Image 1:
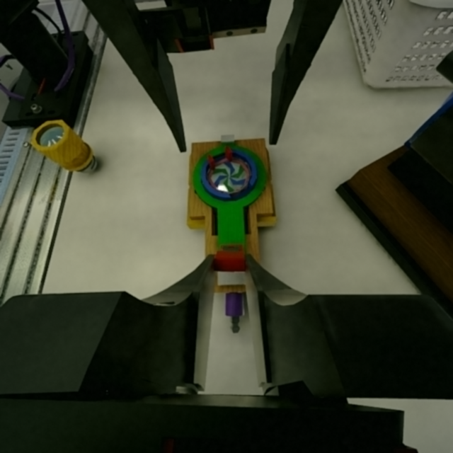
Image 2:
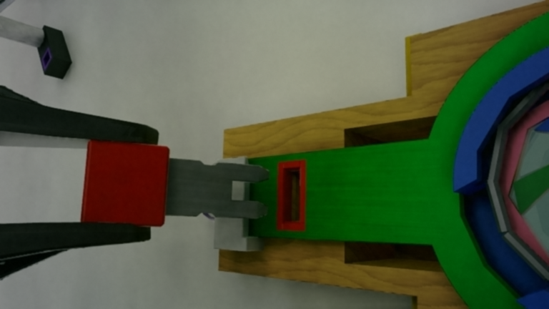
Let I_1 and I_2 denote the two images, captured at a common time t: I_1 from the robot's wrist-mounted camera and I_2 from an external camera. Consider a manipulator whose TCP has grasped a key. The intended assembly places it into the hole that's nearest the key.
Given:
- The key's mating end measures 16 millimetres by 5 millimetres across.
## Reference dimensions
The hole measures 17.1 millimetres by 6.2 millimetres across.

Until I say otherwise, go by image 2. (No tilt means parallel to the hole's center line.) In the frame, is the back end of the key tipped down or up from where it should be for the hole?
down

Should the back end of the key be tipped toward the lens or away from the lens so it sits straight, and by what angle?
Toward the lens, 25°

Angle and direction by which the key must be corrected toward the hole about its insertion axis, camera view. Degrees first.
3° counterclockwise

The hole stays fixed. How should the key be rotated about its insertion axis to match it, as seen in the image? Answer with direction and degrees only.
counterclockwise 3 degrees
